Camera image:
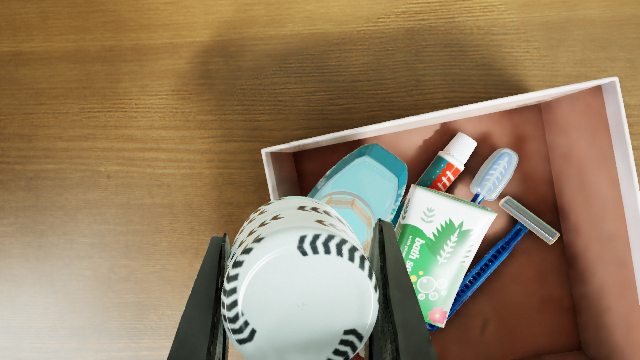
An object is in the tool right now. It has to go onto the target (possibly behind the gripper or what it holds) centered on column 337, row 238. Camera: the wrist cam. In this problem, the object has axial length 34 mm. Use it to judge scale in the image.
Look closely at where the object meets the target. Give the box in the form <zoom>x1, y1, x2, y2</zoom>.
<zoom>210, 150, 410, 350</zoom>
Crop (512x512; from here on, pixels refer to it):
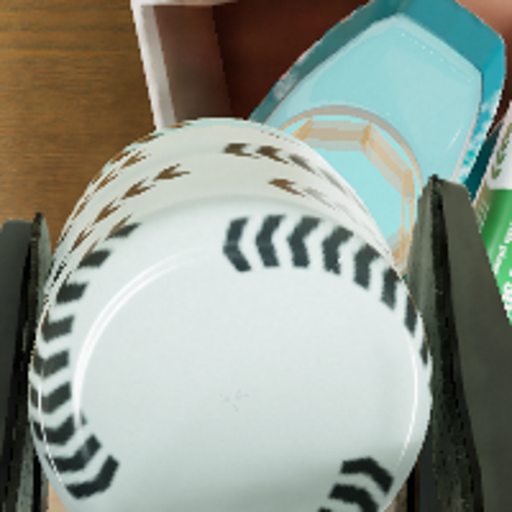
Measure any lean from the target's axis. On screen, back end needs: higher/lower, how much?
Higher, 3°
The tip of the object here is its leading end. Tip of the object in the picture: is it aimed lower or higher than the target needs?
higher
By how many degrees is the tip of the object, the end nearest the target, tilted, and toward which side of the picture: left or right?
12° to the left
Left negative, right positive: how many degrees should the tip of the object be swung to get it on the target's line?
12°
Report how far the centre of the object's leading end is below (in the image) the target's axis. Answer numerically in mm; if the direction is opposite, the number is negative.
-4
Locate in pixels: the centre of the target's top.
(325, 227)
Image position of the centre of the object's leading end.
(217, 267)
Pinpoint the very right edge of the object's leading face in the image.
(368, 262)
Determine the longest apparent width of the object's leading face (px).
306 px
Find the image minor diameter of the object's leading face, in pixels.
294 px
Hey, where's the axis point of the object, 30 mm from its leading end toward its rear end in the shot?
(231, 380)
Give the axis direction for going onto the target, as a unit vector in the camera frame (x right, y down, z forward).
[0.11, -0.07, 0.99]
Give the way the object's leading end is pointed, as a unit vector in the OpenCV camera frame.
[-0.10, -0.12, 0.99]
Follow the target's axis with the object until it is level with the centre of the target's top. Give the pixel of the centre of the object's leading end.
(263, 200)
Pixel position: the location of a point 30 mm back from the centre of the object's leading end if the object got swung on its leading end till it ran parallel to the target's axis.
(153, 360)
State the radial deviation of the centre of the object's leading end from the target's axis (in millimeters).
10 mm
